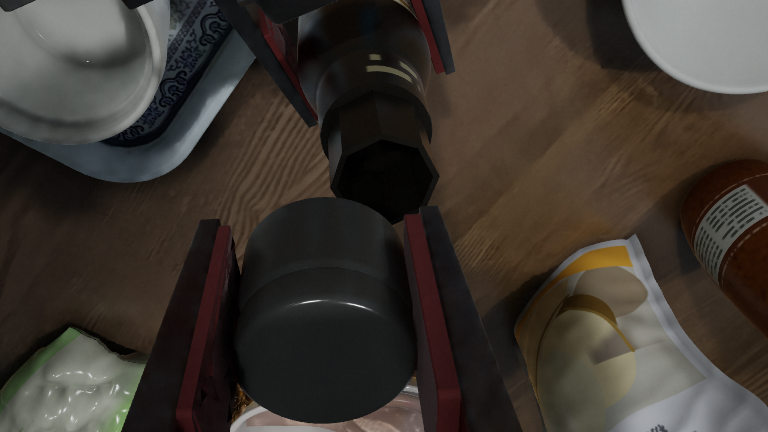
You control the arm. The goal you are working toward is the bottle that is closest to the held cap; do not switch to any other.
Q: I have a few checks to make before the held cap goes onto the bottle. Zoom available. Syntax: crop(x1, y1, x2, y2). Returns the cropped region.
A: crop(180, 62, 550, 432)
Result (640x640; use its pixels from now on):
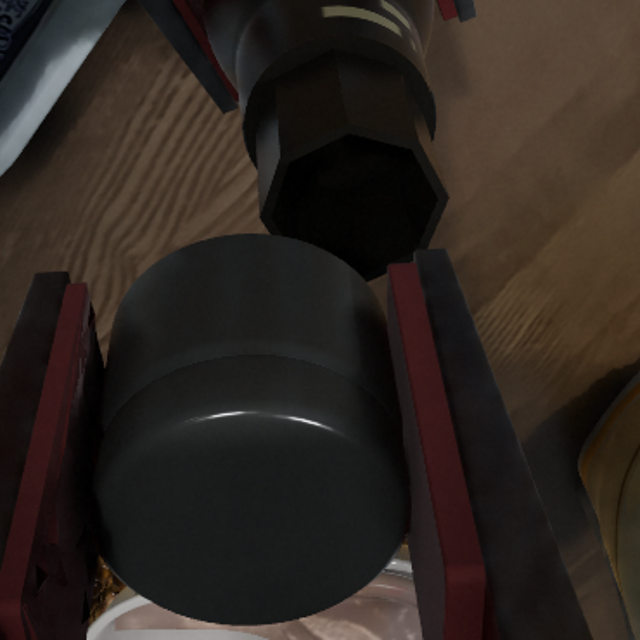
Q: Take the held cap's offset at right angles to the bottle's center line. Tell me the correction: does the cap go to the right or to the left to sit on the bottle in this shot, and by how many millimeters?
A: To the right, 14.4 millimeters
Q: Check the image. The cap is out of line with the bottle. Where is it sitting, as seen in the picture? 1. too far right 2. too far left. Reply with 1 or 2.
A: 2
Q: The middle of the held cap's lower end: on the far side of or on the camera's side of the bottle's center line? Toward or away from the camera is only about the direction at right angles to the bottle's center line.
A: camera's side
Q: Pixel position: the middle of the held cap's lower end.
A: (251, 349)
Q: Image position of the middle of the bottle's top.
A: (354, 208)
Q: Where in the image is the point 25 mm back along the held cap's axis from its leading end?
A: (252, 515)
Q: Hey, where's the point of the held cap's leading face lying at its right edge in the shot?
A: (388, 336)
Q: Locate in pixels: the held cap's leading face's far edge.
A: (265, 449)
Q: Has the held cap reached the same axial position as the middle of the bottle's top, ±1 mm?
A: no
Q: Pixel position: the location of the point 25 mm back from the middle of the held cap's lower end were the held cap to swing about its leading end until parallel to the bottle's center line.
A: (255, 516)
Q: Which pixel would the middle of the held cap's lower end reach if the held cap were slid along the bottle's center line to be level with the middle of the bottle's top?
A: (247, 208)
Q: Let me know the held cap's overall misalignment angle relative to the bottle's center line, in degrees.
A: 1 deg
